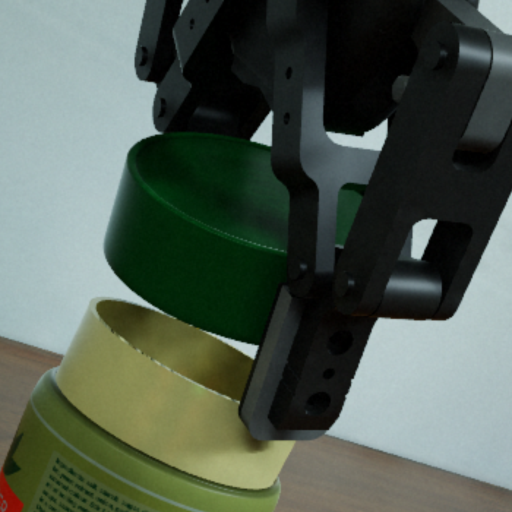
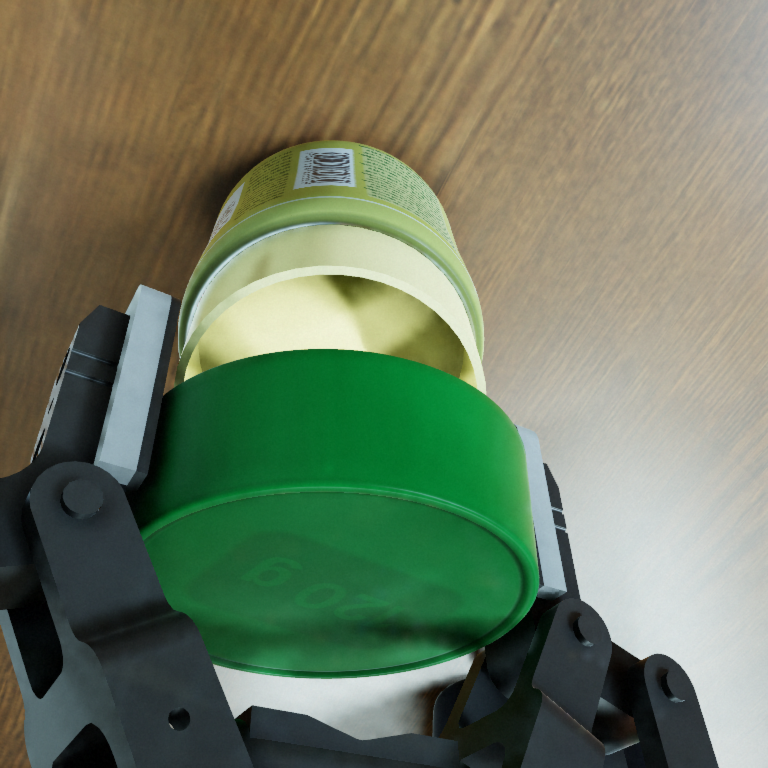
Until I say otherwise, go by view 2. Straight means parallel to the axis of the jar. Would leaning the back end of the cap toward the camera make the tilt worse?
No

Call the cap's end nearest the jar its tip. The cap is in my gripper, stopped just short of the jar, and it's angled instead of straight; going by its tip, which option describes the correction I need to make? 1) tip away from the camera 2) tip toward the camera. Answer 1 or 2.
1
